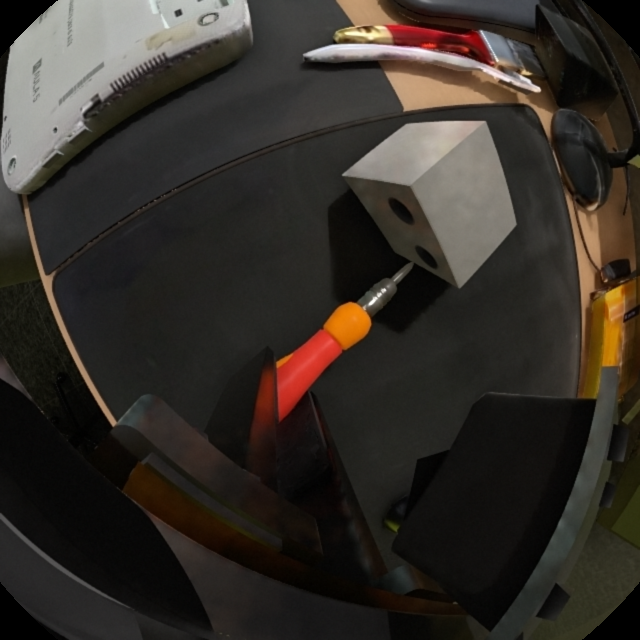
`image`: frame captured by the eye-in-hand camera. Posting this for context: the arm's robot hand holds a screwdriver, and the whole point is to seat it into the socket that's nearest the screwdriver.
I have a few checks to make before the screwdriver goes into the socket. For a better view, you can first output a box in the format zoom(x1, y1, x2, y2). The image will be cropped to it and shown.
zoom(350, 230, 460, 340)
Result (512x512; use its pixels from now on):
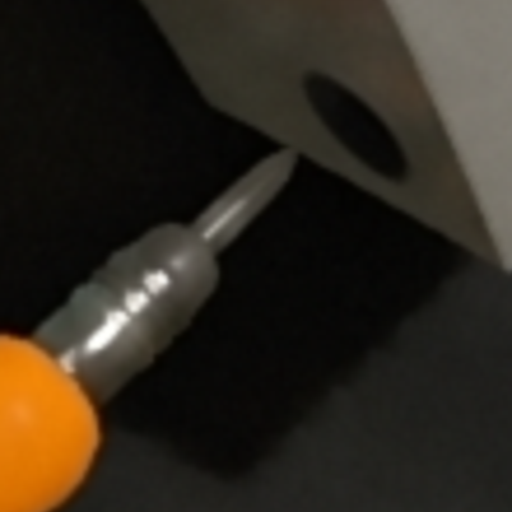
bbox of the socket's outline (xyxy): [306, 75, 407, 179]
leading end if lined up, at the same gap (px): (317, 166)
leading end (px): (295, 151)
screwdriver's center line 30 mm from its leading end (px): (92, 347)
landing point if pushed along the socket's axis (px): (333, 113)
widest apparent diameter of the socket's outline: 138 px
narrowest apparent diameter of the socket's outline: 44 px
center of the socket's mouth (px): (356, 127)
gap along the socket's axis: 6 mm
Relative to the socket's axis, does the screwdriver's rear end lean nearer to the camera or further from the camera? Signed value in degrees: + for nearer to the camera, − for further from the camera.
+12
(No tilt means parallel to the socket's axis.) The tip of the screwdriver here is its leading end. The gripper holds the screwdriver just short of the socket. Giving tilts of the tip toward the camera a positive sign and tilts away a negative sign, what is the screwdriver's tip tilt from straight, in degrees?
-12°
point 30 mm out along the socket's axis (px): (146, 333)
